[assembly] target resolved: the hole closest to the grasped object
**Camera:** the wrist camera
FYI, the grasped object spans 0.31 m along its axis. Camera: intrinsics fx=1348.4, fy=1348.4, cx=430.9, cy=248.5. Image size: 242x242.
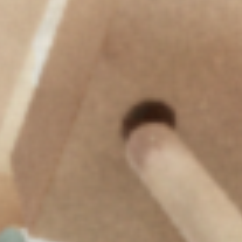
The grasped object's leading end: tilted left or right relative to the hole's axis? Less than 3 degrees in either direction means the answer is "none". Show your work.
Leading end at (146, 140)
30 mm back along its center line: (198, 209)
If it were straight, that would be at (174, 204)
The difference has a component of 20.9 px right
At about 5.03 px/mm, that's 20.9 / 5.03 = 4.2 mm
Its back end leans asin(4.2 / 30) = 8° that way, so its leading end points left
Final answer: Left

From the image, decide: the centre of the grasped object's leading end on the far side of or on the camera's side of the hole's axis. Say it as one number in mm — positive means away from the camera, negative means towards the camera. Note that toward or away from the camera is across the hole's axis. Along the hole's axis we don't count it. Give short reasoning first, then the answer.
Leading end at (146, 140), hole at (149, 127)
Gap along the axis ≈ 19.7 mm
Pushed straight in, it lands at (130, 103)
Its miss has a component of 28.7 px towards the camera
Scale that way ≈ 3.94 px/mm
Offset = 28.7 / 3.94 = 7.3 mm
Final answer: -7.3

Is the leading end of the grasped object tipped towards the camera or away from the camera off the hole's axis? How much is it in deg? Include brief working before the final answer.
If it were straight, the grasped object would be seen about 27° from end-on
It's seen about 35° from end-on
Its back end leans 35 - 27 = 8° away from the camera, so its leading end points towards the camera
Final answer: Towards, 8 degrees
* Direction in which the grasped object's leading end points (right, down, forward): [-0.50, -0.52, 0.69]
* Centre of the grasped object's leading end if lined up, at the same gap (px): (166, 164)
